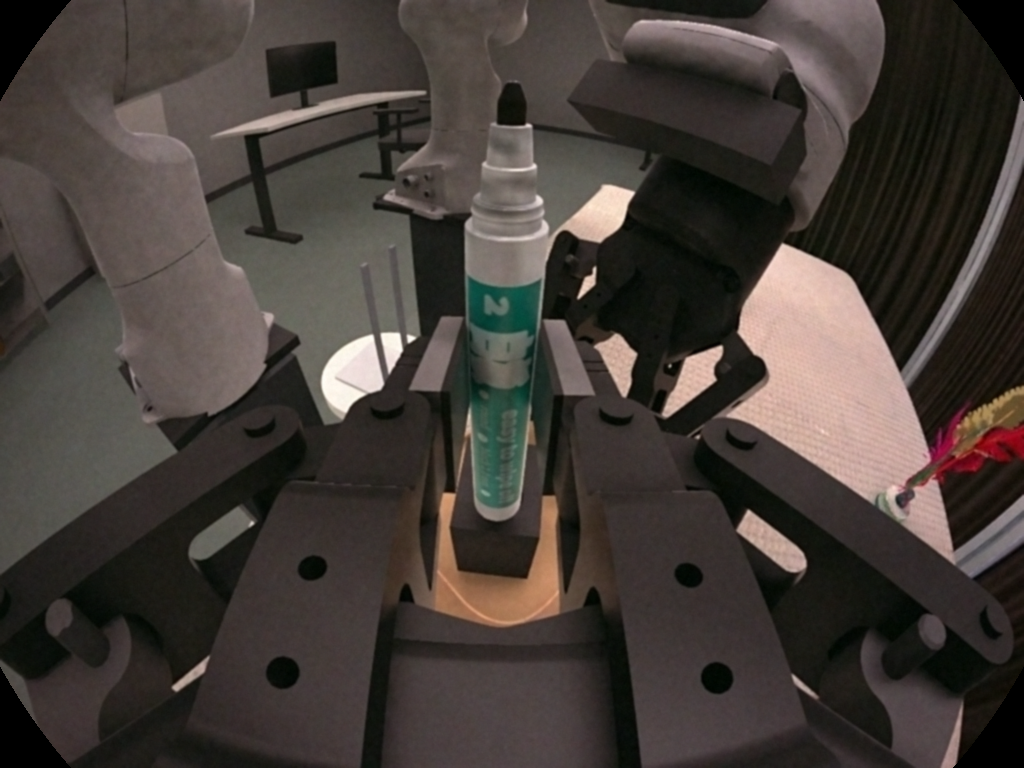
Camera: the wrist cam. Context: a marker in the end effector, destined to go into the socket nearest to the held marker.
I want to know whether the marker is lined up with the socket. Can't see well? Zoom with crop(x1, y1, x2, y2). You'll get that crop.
crop(400, 410, 620, 630)
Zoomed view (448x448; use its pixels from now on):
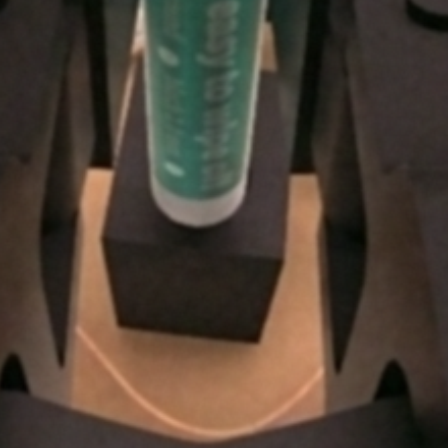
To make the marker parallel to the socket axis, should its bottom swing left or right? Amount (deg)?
Left, 1 degree
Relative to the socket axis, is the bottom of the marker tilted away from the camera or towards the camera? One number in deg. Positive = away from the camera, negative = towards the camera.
-1
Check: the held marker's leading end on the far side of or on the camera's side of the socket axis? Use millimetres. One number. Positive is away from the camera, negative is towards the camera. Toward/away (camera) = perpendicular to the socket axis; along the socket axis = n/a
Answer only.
-9
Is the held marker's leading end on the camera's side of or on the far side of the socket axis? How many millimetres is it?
Camera's side, 9 mm
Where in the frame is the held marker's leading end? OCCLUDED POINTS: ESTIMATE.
[198, 185]
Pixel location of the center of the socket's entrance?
[205, 173]
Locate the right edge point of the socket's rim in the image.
[251, 176]
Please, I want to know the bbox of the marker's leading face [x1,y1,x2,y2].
[152, 146, 244, 226]
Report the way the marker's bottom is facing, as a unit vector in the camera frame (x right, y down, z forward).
[-0.04, 0.71, 0.70]
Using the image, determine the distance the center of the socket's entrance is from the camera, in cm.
16.4 cm
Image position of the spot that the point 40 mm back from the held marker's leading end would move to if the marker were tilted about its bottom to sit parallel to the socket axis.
[206, 50]
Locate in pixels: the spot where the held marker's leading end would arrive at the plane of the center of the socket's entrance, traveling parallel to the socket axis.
[196, 215]
